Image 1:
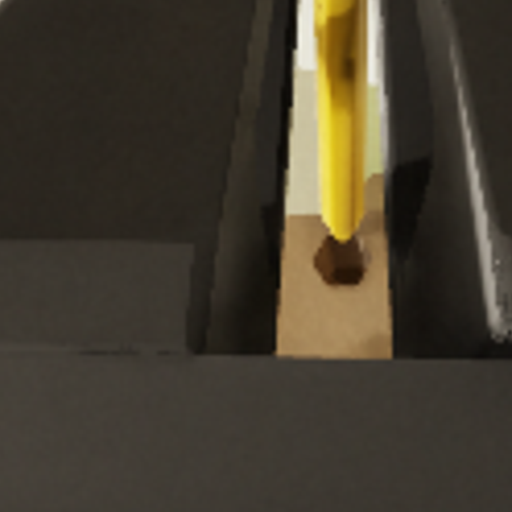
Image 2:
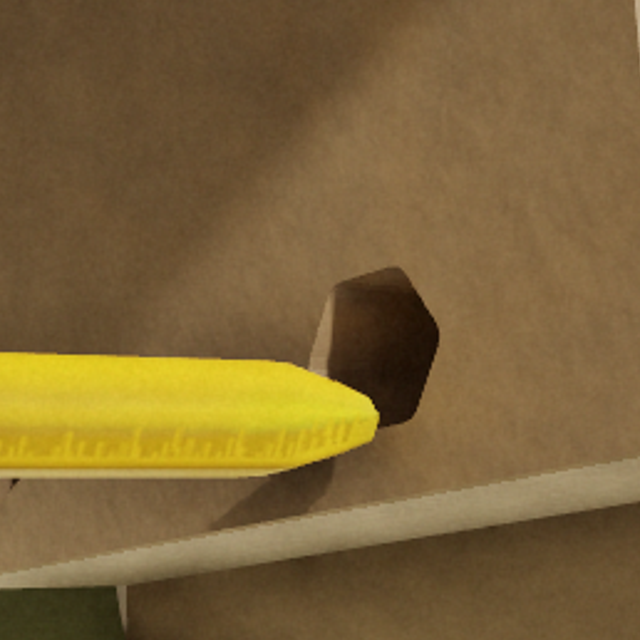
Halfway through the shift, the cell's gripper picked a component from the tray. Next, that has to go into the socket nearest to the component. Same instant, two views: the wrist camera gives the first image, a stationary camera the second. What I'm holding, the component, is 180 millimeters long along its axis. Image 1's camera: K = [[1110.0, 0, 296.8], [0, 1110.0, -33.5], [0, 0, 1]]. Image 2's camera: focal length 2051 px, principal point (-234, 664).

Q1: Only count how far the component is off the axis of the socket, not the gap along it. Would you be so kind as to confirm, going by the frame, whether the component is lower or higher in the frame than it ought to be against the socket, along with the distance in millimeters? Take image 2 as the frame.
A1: Lower, 5 mm

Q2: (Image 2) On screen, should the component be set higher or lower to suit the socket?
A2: higher

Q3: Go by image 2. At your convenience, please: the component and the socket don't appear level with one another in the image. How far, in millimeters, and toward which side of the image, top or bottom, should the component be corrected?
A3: Toward the top, 5 mm

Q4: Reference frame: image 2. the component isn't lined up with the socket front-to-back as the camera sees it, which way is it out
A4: forward, toward the camera

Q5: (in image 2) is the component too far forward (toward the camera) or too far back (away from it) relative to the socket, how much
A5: too far forward, 1 mm

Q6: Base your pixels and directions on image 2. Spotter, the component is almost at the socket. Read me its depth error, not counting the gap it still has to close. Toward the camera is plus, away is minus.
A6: +1 mm

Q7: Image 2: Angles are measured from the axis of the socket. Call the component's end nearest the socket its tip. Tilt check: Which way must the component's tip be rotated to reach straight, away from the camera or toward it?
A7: The tip must be rotated 6° away from the camera.

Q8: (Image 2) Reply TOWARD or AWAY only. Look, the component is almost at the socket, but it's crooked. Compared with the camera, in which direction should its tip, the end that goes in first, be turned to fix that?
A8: AWAY

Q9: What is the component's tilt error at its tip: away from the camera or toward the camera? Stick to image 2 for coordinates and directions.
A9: The tip is off by 6° toward the camera.
